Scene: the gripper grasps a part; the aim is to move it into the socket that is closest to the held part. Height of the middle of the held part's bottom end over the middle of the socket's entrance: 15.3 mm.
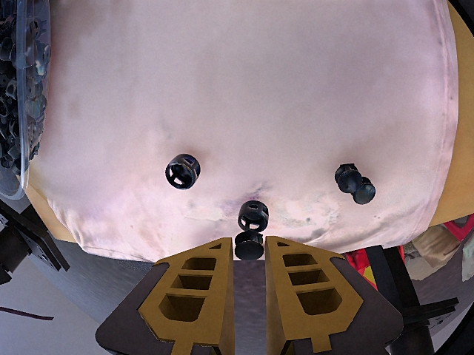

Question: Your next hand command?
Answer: Tilt the part's rear end 8° left, pivoting on its leading end. Move the part 0.7 mm right and 3.3 mm to the far side. Then guide it straight in.
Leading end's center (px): [248, 240]
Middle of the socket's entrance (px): [252, 223]
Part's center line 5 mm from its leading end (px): [249, 248]
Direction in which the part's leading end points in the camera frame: [0.02, -0.50, 0.86]
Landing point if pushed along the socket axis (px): [252, 218]
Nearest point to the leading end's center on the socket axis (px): [249, 245]
